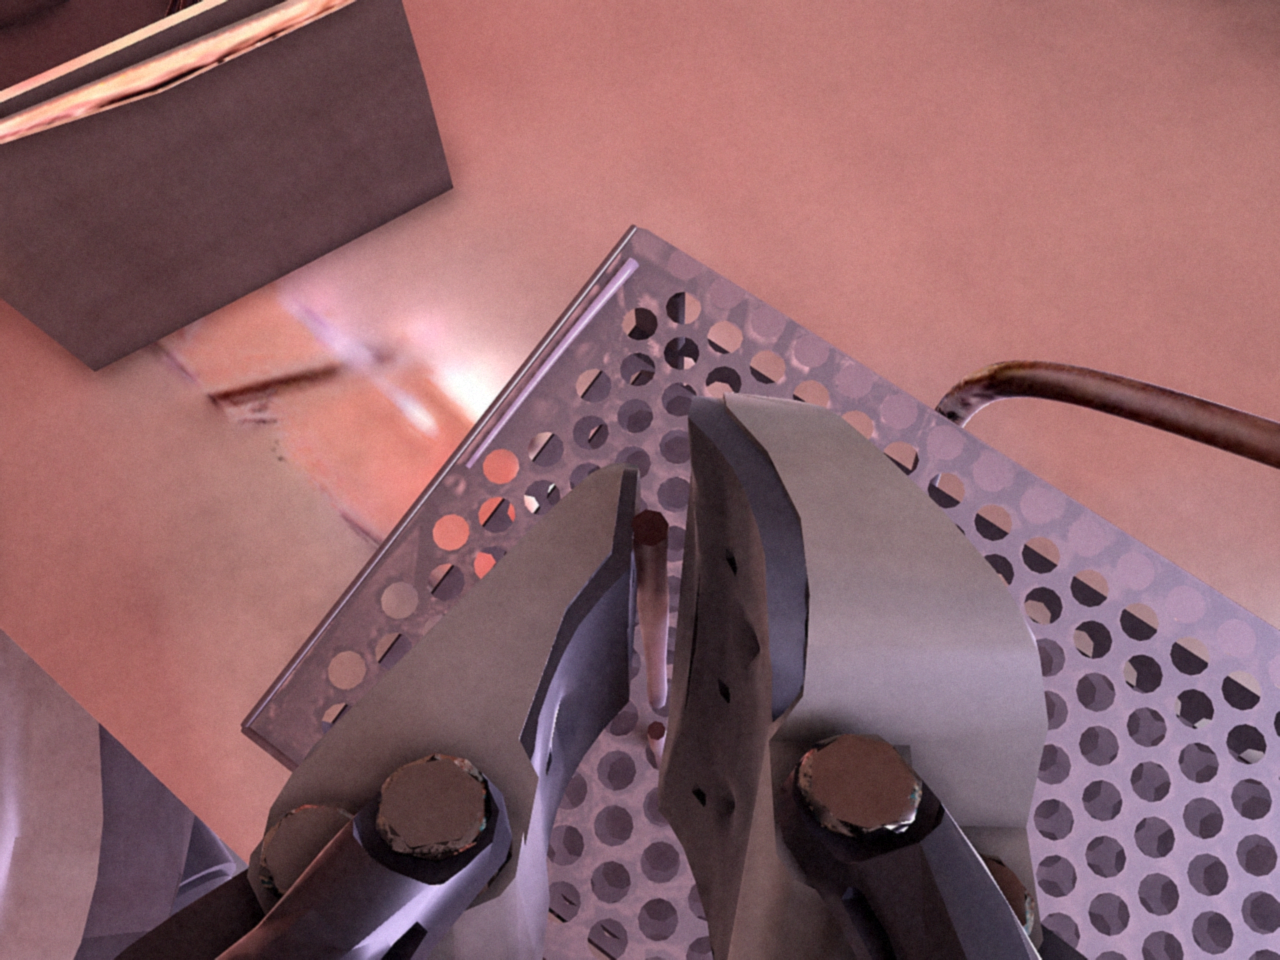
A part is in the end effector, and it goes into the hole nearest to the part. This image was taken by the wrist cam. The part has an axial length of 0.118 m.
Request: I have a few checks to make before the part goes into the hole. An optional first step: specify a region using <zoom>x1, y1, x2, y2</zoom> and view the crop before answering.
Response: <zoom>620, 640, 720, 740</zoom>
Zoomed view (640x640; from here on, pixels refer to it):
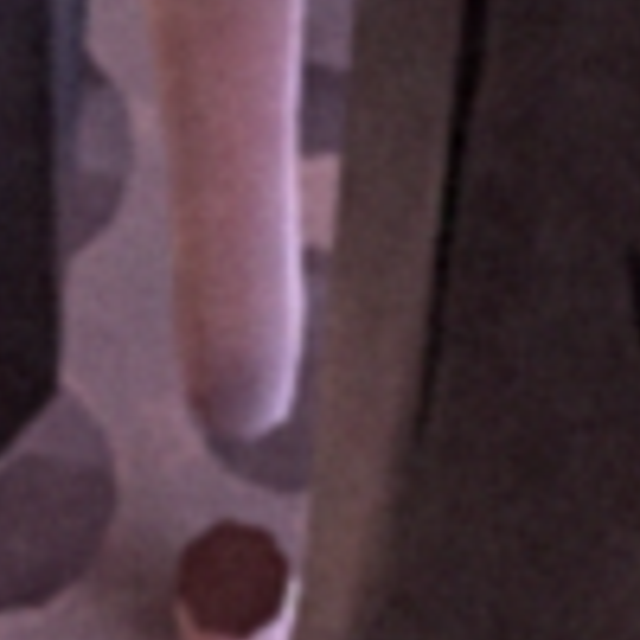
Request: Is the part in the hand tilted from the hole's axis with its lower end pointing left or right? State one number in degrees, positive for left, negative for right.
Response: +1
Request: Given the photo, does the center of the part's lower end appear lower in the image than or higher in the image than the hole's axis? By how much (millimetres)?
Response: Lower, 2 mm
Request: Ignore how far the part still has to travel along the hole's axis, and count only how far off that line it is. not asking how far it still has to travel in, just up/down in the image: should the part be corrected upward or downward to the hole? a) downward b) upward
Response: b
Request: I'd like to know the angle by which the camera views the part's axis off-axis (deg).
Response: 8°
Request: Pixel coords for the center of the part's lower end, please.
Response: (240, 384)
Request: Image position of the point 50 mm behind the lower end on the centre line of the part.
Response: (226, 90)
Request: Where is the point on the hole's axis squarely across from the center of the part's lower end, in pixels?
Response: (297, 301)
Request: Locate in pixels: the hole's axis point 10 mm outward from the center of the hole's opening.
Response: (300, 344)
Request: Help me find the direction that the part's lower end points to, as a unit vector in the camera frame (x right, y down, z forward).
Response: [0.02, 0.31, 0.95]
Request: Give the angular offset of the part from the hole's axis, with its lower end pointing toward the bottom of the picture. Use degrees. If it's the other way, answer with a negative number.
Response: +3
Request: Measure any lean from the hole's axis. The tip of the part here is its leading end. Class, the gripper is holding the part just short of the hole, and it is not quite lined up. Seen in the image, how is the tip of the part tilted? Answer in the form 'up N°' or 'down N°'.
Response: down 3°
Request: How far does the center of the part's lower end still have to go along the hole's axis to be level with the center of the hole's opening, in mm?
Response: Unclear when looking along the axis: roughly 8 to 34 mm. A side view would help.
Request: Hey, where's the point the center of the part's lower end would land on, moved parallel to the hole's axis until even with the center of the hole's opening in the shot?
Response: (251, 446)
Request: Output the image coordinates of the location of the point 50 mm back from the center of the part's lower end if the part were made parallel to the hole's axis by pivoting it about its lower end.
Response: (207, 204)
